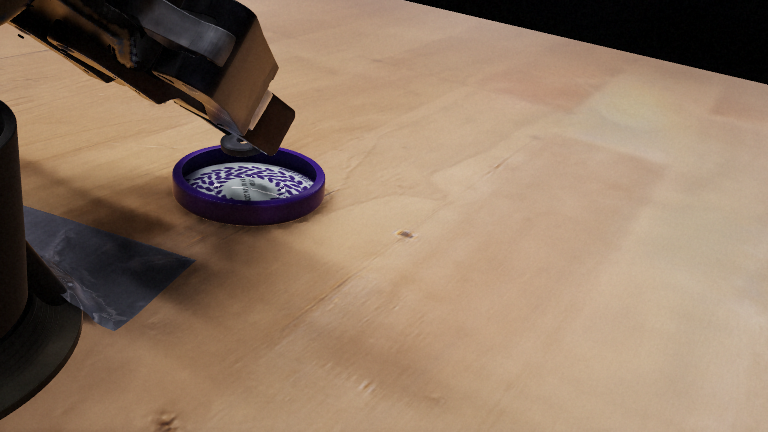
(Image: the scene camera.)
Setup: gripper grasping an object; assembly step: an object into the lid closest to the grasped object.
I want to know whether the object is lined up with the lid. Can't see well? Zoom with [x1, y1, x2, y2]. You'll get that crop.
[90, 50, 350, 310]
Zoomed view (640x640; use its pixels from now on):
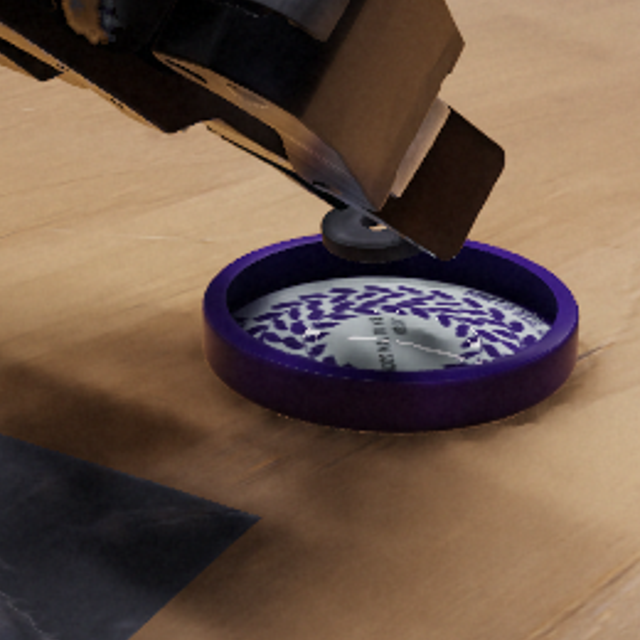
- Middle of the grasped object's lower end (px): [382, 234]
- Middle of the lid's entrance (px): [394, 300]
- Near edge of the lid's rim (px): [393, 373]
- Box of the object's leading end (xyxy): [322, 207, 442, 263]
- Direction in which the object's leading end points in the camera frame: [0.01, 0.83, 0.55]
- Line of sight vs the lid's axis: 65°
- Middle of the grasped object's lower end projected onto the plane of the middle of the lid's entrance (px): [380, 308]
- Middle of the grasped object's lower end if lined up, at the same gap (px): [397, 226]
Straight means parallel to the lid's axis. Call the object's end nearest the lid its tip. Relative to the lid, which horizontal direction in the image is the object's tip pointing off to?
Right
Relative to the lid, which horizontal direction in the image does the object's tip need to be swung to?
Left
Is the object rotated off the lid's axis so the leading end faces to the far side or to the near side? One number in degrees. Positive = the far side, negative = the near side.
5
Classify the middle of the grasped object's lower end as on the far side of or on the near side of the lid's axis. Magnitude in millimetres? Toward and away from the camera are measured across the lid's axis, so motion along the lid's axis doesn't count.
Near side, 4 mm
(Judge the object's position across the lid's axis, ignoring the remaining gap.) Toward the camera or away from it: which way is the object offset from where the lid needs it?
Toward
